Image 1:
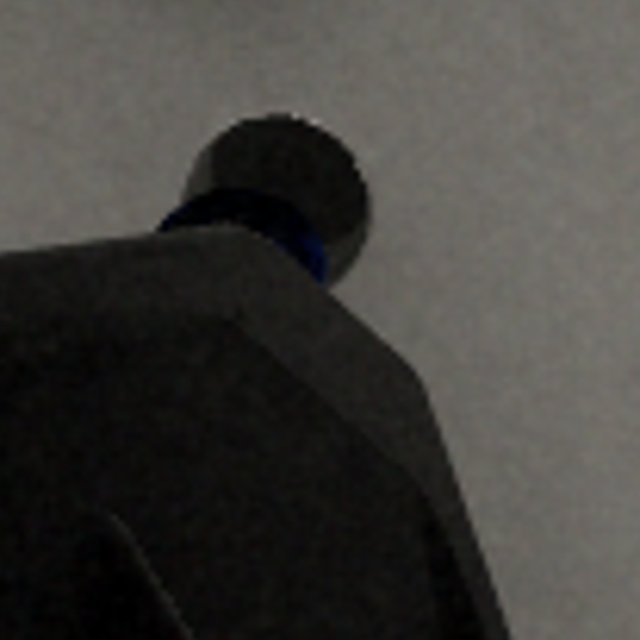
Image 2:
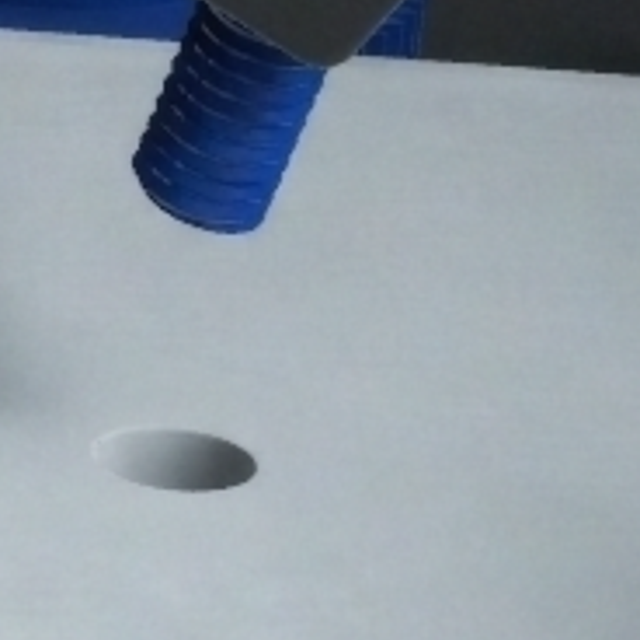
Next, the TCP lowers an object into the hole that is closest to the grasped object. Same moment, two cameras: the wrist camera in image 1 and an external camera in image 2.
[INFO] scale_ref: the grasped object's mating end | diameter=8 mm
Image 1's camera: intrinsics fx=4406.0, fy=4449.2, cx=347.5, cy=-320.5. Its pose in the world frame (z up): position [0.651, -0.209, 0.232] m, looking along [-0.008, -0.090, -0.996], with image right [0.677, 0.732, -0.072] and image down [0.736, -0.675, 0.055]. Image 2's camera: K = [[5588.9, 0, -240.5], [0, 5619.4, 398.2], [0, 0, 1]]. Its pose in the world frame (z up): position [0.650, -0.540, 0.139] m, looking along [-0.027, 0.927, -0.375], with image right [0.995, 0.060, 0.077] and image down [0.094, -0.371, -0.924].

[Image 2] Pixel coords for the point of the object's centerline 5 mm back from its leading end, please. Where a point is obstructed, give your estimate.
(228, 118)

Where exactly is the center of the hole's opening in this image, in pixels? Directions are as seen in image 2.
(175, 457)

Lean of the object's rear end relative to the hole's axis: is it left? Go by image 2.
no

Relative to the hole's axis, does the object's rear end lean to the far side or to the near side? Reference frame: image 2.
near side

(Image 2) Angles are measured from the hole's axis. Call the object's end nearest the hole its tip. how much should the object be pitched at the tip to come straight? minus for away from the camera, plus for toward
+11°

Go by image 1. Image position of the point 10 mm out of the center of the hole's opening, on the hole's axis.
(257, 246)

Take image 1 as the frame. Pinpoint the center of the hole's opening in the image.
(276, 208)

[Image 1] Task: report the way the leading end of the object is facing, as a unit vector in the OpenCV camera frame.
[0.06, -0.36, 0.93]

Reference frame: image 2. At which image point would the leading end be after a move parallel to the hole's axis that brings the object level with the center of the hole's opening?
(167, 456)

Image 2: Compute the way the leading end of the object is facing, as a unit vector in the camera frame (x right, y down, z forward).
[-0.30, 0.78, 0.55]

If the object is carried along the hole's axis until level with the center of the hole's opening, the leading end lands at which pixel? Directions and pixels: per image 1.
(268, 202)

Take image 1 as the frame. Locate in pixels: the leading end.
(237, 263)

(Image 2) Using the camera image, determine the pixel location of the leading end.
(197, 191)

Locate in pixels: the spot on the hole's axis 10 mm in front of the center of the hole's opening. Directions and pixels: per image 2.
(193, 290)

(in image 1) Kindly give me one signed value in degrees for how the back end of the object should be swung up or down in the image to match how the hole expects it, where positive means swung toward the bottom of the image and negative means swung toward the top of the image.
-18°

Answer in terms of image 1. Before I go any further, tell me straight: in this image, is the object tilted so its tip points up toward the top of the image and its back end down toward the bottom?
Yes
